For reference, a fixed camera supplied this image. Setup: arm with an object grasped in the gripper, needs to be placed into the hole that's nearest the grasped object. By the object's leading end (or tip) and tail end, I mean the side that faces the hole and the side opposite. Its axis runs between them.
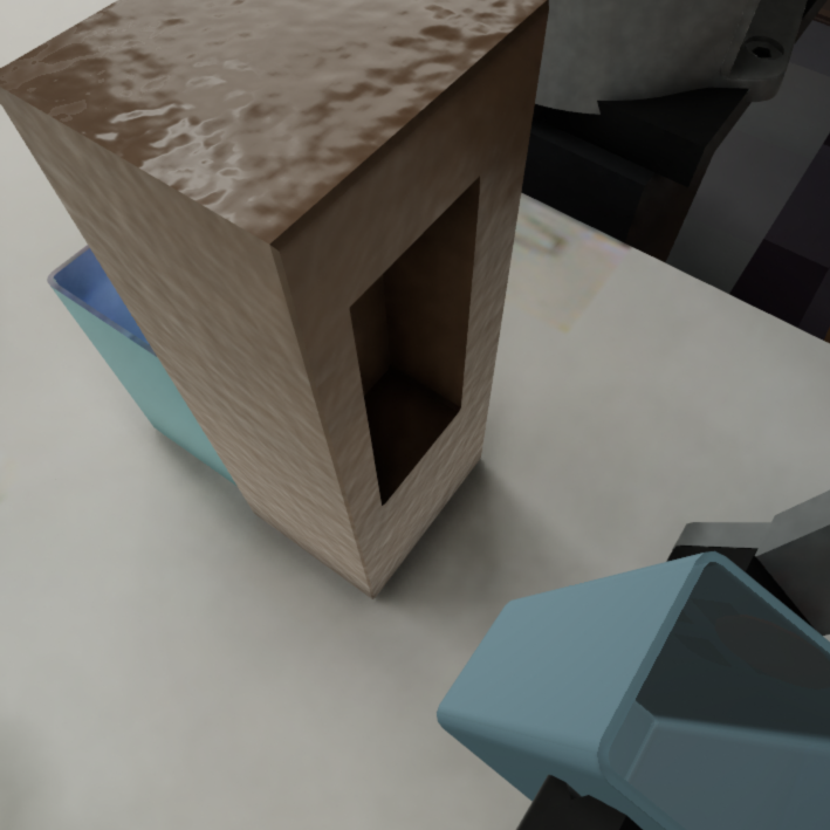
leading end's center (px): (535, 649)
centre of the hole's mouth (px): (422, 373)
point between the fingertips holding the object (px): (617, 706)
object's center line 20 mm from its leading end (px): (632, 729)
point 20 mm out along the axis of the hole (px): (513, 428)
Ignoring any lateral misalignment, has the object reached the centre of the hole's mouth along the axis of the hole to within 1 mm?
no
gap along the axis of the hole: 42.9 mm
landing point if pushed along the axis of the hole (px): (327, 504)
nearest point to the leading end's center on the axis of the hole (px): (629, 498)
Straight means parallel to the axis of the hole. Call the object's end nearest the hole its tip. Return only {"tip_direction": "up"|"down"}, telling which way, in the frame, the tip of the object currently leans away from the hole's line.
{"tip_direction": "up"}
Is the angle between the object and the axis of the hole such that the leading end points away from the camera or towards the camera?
towards
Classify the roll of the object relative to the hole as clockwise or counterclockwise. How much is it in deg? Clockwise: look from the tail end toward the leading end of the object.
1 degree clockwise
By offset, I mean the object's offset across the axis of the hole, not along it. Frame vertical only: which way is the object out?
Toward the bottom
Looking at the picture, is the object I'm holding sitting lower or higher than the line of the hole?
lower
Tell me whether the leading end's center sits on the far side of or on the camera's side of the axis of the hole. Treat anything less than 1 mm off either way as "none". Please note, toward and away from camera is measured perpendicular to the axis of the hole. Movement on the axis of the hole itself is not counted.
camera's side
